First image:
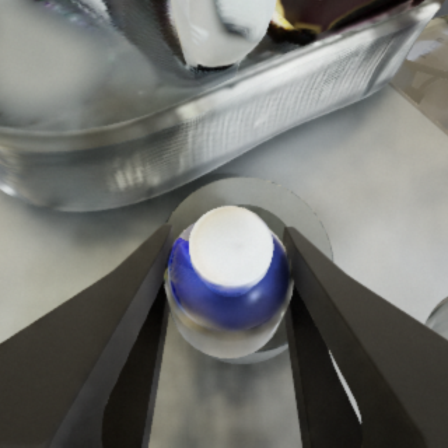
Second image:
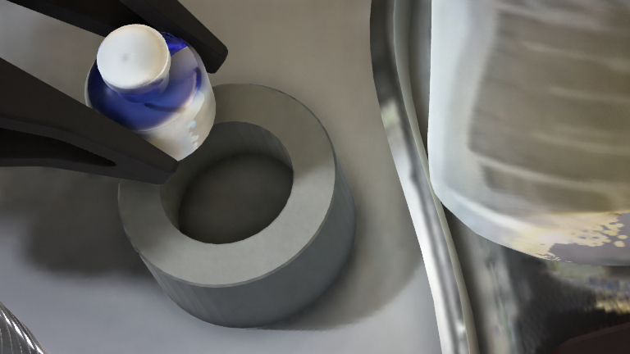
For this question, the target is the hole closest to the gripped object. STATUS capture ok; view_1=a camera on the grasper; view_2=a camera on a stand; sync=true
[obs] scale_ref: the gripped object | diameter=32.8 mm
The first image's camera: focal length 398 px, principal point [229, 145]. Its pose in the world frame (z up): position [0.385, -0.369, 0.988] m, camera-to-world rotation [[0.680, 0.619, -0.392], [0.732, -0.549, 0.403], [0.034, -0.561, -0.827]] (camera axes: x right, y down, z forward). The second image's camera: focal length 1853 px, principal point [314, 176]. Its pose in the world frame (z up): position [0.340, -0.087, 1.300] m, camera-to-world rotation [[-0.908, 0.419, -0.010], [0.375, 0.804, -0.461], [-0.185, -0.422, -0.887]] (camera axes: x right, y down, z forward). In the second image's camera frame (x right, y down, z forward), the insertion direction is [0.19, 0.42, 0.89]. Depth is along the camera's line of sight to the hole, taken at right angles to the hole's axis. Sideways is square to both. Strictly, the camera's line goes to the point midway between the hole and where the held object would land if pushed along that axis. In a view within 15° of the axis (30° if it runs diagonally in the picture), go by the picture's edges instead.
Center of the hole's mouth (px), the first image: [245, 253]
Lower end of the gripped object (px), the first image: [227, 294]
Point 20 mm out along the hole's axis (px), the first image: [249, 231]
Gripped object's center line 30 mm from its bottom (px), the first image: [232, 249]
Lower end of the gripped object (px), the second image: [156, 112]
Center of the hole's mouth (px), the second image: [226, 181]
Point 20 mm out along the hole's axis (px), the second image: [209, 150]
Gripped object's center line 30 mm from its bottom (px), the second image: [133, 62]
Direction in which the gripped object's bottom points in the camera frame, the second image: [0.12, 0.39, 0.91]
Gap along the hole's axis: 19.6 mm
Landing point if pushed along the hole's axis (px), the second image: [174, 144]
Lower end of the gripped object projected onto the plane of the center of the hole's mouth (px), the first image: [225, 309]
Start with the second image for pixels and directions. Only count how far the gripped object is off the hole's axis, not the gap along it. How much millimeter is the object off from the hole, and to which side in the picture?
7.3 mm to the left
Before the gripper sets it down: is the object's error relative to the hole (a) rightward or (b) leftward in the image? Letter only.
b
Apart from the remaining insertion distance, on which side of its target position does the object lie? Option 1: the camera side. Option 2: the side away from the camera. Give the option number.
2
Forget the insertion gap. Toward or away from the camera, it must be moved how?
Toward the camera
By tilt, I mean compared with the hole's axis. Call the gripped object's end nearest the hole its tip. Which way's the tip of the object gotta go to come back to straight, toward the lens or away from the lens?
Toward
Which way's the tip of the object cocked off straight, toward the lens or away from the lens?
Away
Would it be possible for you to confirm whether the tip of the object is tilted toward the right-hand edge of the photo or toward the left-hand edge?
It is tilted toward the left-hand edge.
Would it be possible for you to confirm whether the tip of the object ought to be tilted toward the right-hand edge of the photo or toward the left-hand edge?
It ought to be tilted toward the right-hand edge.
